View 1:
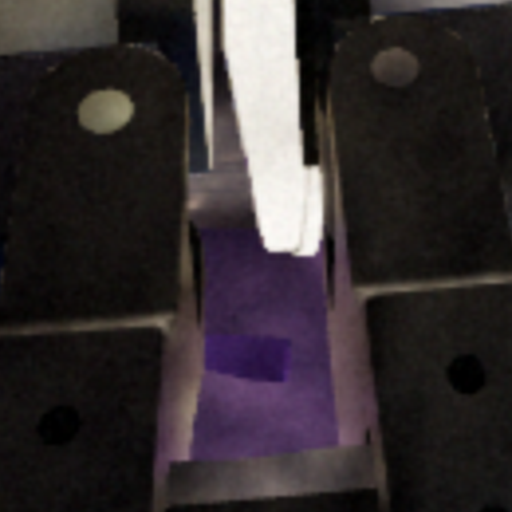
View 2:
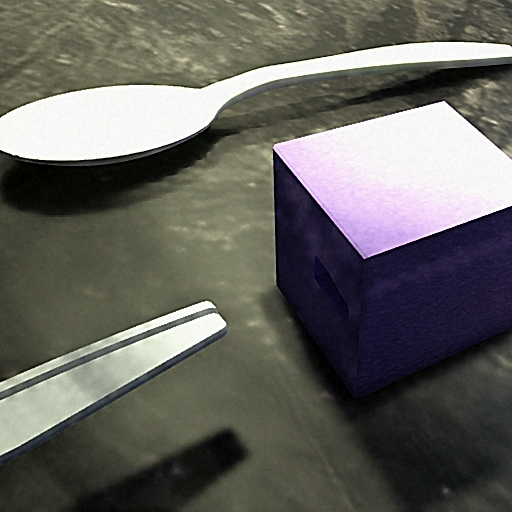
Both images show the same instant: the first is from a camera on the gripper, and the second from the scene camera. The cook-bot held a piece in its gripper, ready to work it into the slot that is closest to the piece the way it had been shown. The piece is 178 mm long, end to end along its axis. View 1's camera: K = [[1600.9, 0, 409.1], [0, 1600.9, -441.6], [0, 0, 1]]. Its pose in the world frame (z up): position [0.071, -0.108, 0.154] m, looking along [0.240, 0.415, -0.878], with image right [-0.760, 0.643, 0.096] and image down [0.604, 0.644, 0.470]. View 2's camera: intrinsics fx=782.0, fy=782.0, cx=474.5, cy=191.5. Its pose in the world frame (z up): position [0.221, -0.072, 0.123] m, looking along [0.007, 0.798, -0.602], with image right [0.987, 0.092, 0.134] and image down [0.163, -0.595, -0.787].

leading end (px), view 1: (291,245)
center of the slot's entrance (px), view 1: (239,358)
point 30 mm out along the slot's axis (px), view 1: (264,194)
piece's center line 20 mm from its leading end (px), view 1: (285,131)
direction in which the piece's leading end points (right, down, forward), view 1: [-0.01, 0.88, 0.48]
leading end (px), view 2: (218,316)
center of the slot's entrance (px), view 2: (331,288)
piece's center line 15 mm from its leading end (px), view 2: (133,357)
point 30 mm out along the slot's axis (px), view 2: (163,351)
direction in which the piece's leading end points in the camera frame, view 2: [0.71, -0.34, 0.62]
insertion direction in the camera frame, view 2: [0.80, -0.27, 0.53]
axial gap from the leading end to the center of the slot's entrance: 19 mm
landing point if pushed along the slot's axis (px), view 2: (319,279)
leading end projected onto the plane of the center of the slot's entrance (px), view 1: (274,347)
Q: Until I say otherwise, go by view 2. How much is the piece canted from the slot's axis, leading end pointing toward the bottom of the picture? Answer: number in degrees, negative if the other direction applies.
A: -6
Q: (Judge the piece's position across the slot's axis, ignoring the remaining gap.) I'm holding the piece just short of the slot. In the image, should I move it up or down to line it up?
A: down
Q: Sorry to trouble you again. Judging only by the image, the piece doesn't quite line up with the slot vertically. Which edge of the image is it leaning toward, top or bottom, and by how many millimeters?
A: Top, 2 mm
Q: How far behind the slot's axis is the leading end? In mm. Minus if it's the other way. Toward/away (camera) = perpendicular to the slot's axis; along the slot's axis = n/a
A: 4
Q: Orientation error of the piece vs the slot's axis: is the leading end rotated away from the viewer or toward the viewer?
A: away
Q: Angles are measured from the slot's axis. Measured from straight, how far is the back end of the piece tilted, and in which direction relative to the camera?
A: 6°, toward the camera
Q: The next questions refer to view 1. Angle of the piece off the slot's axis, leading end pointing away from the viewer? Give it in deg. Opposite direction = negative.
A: 2
